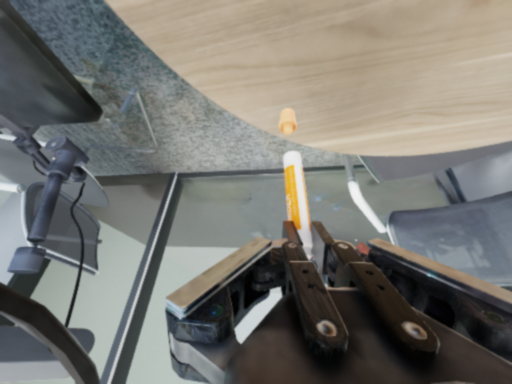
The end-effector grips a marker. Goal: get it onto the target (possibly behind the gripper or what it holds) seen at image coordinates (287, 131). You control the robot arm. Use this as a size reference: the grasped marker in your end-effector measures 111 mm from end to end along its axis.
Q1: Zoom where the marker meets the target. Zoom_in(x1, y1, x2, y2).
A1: zoom_in(250, 110, 350, 210)
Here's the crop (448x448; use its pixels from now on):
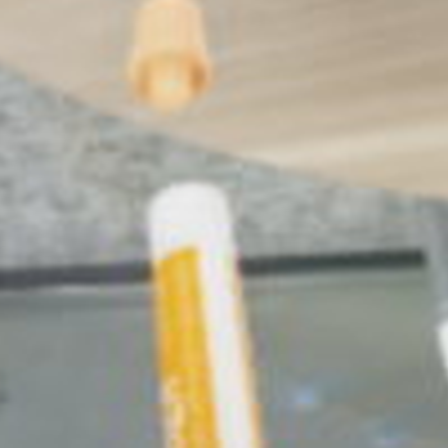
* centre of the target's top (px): (170, 96)
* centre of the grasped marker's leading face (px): (188, 209)
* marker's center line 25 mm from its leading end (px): (198, 300)
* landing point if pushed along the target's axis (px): (184, 101)
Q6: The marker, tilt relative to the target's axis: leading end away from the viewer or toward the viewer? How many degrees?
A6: 1° away
